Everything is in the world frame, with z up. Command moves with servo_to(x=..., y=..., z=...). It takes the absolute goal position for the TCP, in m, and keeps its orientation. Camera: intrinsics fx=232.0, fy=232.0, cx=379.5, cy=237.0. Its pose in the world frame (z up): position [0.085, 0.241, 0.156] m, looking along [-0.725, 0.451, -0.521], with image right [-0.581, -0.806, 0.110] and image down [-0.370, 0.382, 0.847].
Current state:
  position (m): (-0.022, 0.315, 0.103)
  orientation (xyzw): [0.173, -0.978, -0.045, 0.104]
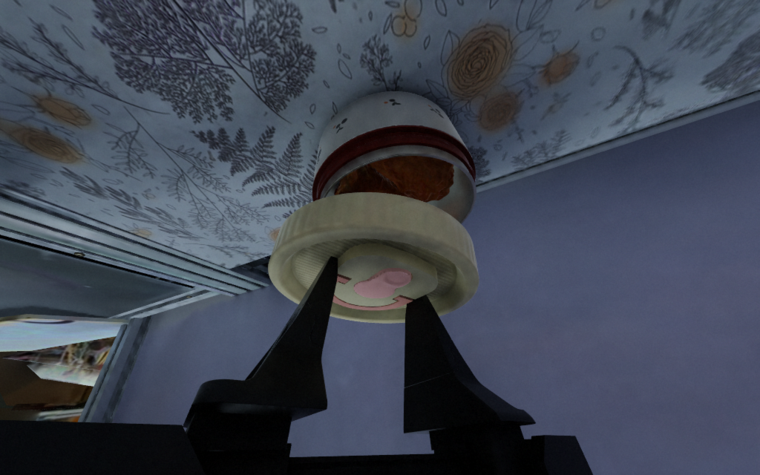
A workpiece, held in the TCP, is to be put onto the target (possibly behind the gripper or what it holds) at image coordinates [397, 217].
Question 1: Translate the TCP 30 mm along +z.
servo_to(x=-0.022, y=0.315, z=0.133)
